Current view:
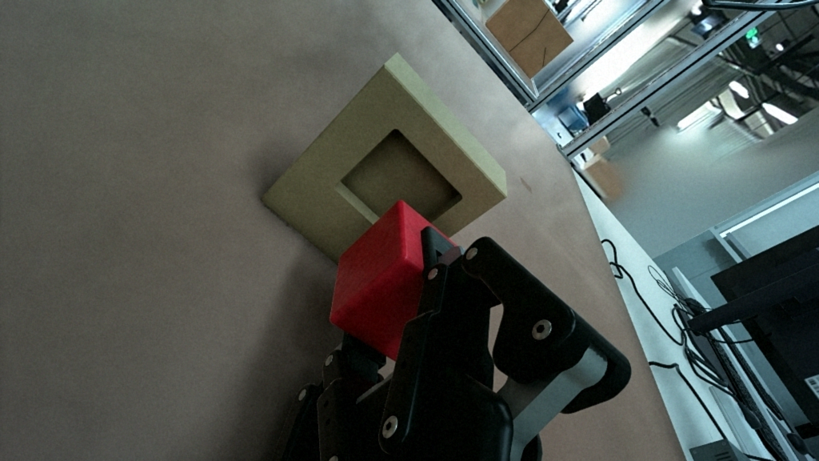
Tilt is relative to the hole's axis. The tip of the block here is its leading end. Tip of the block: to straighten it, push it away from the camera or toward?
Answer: Toward
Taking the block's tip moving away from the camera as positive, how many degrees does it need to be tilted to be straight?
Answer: -4°
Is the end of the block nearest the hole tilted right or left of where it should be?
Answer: left
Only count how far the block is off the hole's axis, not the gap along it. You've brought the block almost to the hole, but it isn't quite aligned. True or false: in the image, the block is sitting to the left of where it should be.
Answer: False
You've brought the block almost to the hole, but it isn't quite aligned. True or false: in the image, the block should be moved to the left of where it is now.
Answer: True
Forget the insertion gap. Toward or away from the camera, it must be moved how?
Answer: Toward the camera
